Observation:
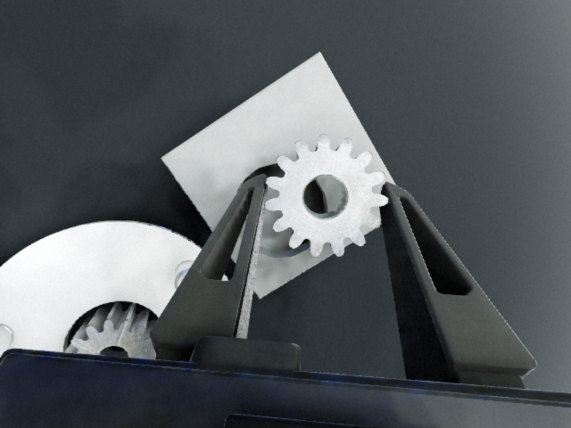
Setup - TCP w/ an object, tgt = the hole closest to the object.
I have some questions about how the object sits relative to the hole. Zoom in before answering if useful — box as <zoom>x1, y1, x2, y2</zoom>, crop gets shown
<zoom>150, 60, 440, 350</zoom>
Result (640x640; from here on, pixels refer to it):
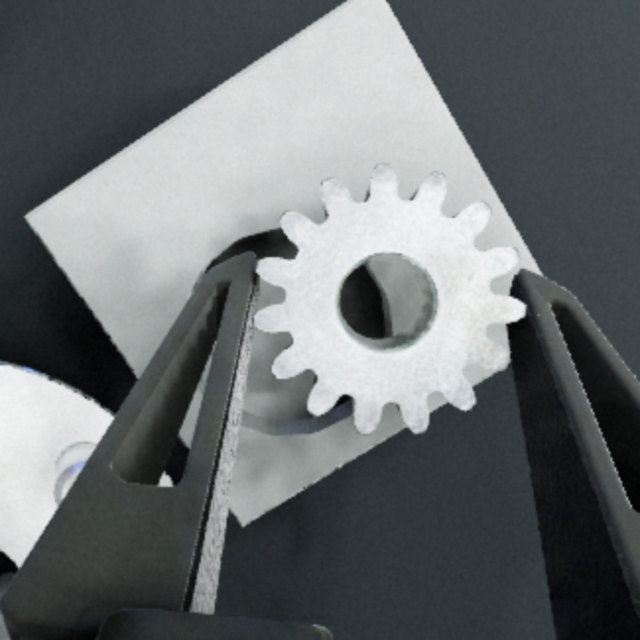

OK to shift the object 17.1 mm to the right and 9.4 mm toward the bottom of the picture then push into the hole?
Not yet. That move goes the wrong way. Swing the object's tail end 5° to the right and 6° toward the bottom of the picture, pivoting on its leading end. Move the object 17.1 mm to the left and 9.4 mm toward the bottom of the picture. Then push it straight in.

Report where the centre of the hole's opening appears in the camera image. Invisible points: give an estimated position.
[287, 334]

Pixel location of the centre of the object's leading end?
[378, 300]

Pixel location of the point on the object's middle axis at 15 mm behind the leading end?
[383, 301]

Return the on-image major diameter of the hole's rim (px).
211

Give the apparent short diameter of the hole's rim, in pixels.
206

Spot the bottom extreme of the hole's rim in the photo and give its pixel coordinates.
[288, 436]

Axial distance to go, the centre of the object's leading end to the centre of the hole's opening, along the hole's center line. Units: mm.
Can't tell exactly when looking along the axis: about 5 to 21 mm. A side view would help.

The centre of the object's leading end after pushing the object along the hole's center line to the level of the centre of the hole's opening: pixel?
[367, 291]

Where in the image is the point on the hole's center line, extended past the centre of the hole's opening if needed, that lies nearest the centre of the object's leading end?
[288, 349]
